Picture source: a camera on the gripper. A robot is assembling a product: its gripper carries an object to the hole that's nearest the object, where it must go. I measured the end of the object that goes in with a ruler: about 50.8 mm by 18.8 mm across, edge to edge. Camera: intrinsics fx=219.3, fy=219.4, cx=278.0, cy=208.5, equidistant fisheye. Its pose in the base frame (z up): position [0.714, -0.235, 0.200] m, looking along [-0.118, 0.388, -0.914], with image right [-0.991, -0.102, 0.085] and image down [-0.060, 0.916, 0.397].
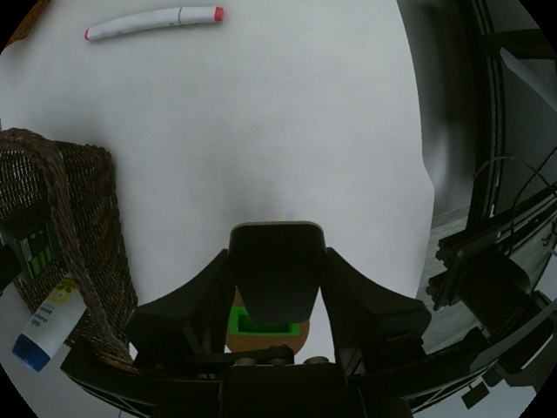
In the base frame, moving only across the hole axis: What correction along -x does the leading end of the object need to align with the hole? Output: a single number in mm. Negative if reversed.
-11.6

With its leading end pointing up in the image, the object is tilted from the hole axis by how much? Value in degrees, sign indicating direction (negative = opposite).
-5.1

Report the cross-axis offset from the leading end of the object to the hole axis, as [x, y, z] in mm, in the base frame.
[11.6, 0.0, -0.4]

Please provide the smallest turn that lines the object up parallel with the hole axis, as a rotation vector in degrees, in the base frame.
[-5, -3, -7]

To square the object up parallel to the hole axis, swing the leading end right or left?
Left

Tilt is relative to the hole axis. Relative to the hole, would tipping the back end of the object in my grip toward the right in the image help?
Yes
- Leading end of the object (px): (279, 315)
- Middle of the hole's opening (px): (264, 321)
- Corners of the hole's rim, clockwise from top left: (237, 309), (291, 310), (293, 332), (236, 331)
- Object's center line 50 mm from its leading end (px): (278, 290)
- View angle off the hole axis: 13.5 deg
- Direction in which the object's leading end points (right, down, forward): [0.02, 0.74, 0.67]

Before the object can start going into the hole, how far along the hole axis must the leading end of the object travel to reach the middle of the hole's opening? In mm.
Hard to tell when looking along the axis: probably 8 to 32 mm. A look from the side would settle it.
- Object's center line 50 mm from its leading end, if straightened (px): (288, 296)
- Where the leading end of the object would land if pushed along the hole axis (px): (276, 321)
